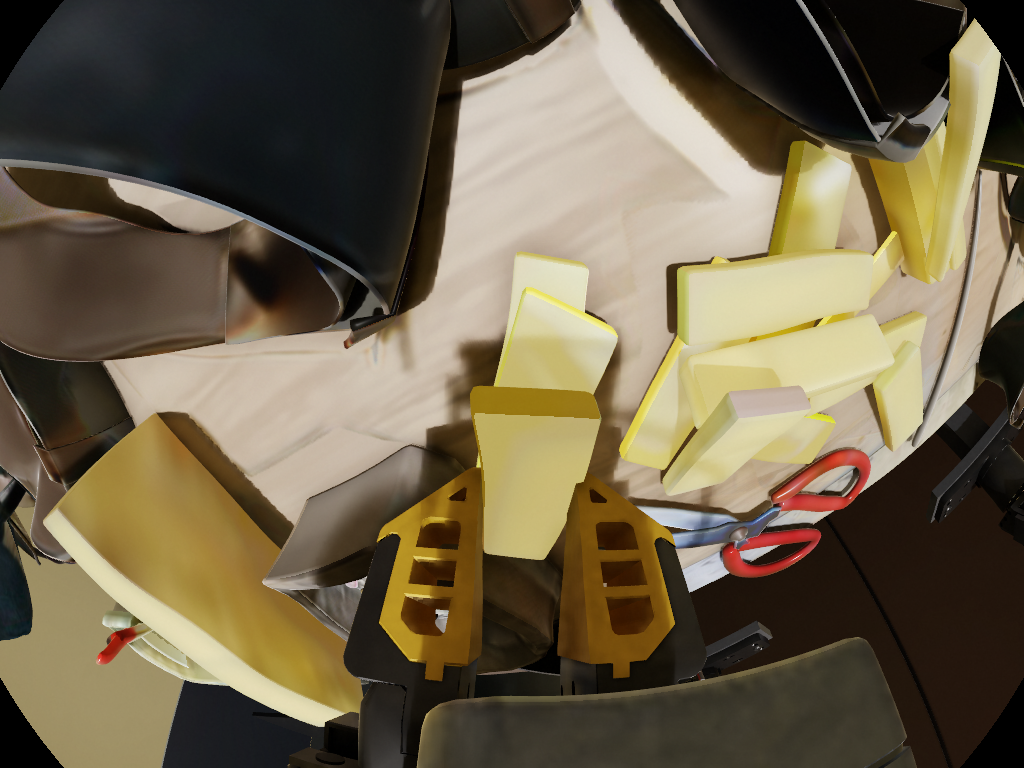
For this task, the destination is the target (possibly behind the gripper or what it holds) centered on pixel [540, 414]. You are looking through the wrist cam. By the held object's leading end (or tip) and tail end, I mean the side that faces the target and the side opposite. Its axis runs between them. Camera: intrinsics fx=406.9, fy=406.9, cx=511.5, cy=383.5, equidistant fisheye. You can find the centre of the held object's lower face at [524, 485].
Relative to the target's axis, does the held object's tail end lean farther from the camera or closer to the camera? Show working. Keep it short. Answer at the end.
Leading end at [524, 485]
10 mm back along its center line: [525, 511]
If it were straight, that would be at [527, 508]
The difference has a component of 4.2 px farther from the camera
At about 1.95 px/mm, that's 4.2 / 1.95 = 2.2 mm
Its tail end leans asin(2.2 / 10) = 13° that way, so its leading end points closer to the camera
Final answer: Farther
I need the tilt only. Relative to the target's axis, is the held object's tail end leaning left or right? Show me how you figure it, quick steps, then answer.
Leading end at [524, 485]
10 mm back along its center line: [525, 511]
If it were straight, that would be at [527, 508]
The difference has a component of 3.0 px left
At about 3.1 px/mm, that's 3.0 / 3.1 = 1.0 mm
Its tail end leans asin(1.0 / 10) = 6° that way, so its leading end points right
Final answer: Left
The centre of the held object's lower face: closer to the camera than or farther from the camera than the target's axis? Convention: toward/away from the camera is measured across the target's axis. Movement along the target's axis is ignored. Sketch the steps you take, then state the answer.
Leading end at [524, 485], target at [540, 414]
Gap along the axis ≈ 11.8 mm
Pushed straight on, it lands at [522, 461]
Its miss has a component of 44.4 px farther from the camera
Scale that way ≈ 2.2 px/mm
Offset = 44.4 / 2.2 = 20.2 mm
Final answer: Farther
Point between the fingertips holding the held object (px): [527, 472]
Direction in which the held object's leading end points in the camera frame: [0.01, -0.72, 0.70]
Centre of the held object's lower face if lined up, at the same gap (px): [544, 437]
